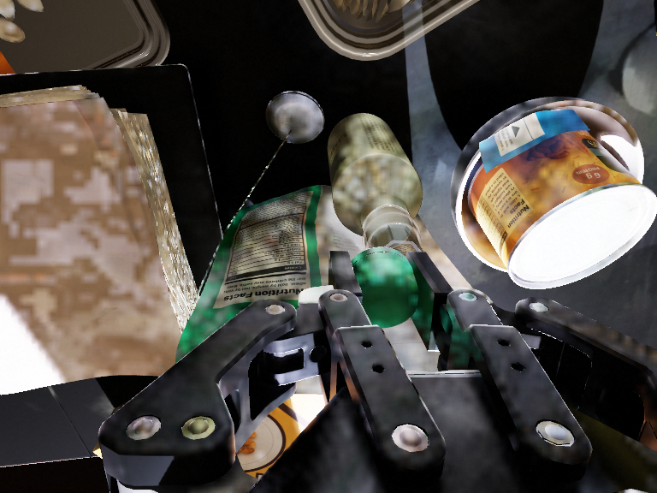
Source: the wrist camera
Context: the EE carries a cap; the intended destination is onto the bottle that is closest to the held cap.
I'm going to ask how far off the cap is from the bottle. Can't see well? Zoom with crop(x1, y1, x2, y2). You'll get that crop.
crop(280, 160, 440, 320)
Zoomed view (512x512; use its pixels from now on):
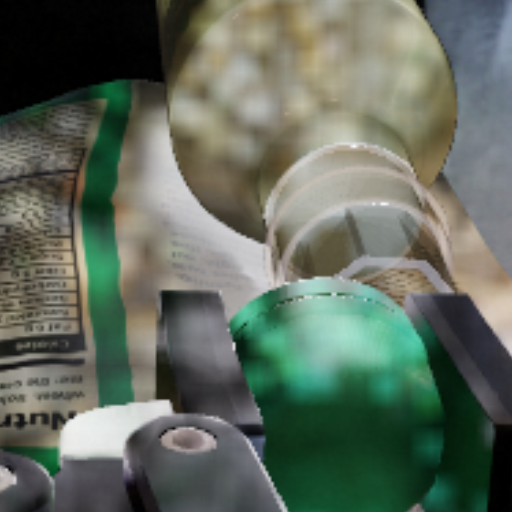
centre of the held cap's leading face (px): x=313, y=363
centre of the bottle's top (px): x=381, y=325
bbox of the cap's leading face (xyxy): [210, 276, 416, 442]
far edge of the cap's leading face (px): x=336, y=438
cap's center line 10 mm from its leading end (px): x=327, y=416
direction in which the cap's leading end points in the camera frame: [-0.06, -0.56, 0.83]
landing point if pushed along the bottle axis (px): x=304, y=321
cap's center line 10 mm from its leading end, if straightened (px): x=325, y=411
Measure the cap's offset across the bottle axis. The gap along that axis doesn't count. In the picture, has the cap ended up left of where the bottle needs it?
Yes
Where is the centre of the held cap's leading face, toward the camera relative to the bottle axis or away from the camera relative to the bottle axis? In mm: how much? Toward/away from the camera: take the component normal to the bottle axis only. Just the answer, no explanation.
3.6 mm toward
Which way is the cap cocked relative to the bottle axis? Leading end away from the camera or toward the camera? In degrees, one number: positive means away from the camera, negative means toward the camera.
-5
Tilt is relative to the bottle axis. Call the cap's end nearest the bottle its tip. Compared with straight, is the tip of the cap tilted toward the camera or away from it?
The tip is tilted 5° toward the camera.
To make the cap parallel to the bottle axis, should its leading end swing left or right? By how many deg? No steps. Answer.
0°
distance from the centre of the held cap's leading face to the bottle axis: 9.9 mm
